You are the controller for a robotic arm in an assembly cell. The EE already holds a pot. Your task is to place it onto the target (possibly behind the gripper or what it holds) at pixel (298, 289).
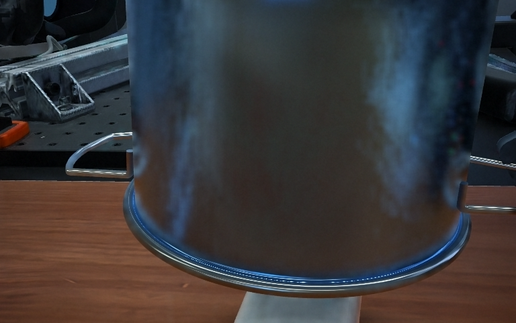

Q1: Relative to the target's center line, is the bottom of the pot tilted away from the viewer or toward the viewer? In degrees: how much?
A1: Away, 1 deg
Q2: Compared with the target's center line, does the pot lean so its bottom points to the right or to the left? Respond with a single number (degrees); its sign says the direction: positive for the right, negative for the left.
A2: -5
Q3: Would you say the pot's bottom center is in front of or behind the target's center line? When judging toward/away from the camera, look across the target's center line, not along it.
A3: In front
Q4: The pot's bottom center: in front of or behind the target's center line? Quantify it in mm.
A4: In front, 6.8 mm
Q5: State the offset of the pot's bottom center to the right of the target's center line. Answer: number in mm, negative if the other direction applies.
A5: -0.3
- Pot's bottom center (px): x=294, y=201
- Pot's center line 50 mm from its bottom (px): x=304, y=29
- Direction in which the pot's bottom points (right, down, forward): [-0.03, 0.92, 0.39]
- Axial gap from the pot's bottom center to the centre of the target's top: 34.9 mm
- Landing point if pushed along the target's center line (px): x=297, y=302
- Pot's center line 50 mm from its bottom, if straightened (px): x=288, y=29
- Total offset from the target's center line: 6.8 mm
